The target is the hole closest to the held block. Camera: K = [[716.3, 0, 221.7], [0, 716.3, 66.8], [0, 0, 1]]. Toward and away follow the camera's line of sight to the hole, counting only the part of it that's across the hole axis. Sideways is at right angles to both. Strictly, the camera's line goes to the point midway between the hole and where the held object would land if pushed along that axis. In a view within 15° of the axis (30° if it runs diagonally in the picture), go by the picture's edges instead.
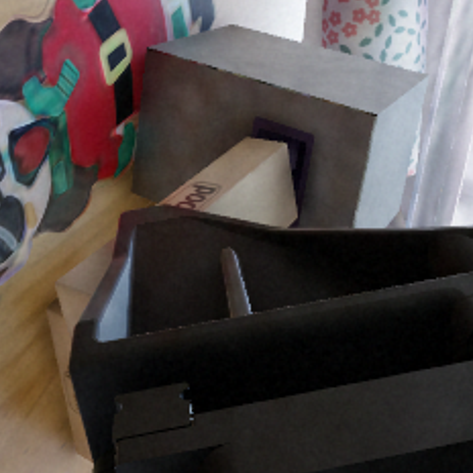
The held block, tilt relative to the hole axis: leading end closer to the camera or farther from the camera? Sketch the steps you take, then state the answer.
Leading end at (272, 176)
20 mm back along its center line: (233, 210)
If it were straight, that would be at (240, 199)
The difference has a component of 12.7 px farther from the camera
At about 3.01 px/mm, that's 12.7 / 3.01 = 4.2 mm
Its tail end leans asin(4.2 / 20) = 12° that way, so its leading end points closer to the camera
=> Closer
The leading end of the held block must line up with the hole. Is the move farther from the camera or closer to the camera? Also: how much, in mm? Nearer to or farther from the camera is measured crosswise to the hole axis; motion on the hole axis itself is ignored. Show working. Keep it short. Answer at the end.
Leading end at (272, 176), hole at (275, 174)
Gap along the axis ≈ 5.3 mm
Pushed straight in, it lands at (280, 171)
Its miss has a component of 5.8 px closer to the camera
Scale that way ≈ 2.83 px/mm
Offset = 5.8 / 2.83 = 2.0 mm
=> Farther, 2.0 mm
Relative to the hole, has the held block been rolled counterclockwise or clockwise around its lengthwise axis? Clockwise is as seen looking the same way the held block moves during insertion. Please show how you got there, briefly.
Across its leading end, its midline runs from (266, 138) to (278, 213)
Matched to the hole, that would run from (274, 141) to (270, 210)
So it's rolled about 13° counterclockwise
=> Counterclockwise
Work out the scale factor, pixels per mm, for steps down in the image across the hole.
3.4
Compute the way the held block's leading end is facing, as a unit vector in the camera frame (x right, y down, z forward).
[0.58, -0.35, 0.73]
